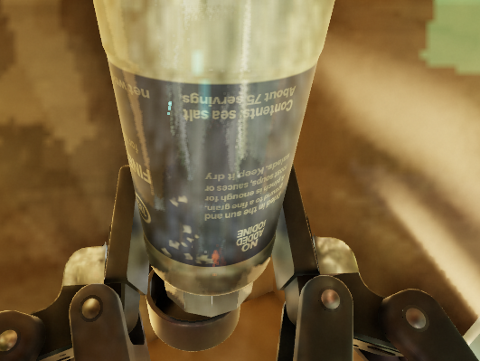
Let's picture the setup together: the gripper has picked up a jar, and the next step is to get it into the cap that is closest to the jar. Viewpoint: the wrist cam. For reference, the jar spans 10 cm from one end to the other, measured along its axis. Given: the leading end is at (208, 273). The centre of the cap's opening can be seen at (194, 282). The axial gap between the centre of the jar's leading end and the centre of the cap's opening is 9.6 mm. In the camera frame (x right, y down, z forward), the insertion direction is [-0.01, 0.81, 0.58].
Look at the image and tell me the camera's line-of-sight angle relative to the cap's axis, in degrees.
41.5
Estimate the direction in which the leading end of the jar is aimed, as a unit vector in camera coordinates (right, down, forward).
[-0.01, 0.73, 0.69]
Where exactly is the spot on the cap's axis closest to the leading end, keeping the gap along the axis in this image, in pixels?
(193, 267)
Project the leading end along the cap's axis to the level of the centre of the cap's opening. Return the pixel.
(208, 289)
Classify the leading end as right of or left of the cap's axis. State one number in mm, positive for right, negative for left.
6
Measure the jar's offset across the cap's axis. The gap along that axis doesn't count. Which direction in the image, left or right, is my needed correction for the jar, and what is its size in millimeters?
Left, 6 mm
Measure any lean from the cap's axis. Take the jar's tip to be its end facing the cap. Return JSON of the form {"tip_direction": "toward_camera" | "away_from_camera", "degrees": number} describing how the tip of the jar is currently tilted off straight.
{"tip_direction": "away_from_camera", "degrees": 7.9}
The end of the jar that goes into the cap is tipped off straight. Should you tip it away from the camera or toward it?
toward
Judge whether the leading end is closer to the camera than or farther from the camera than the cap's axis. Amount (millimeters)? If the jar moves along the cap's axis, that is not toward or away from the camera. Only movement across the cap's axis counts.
4 mm closer
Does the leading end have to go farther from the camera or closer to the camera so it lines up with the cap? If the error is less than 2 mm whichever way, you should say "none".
farther
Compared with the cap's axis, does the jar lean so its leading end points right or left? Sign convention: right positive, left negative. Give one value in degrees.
0.2
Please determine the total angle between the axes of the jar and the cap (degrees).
7.9
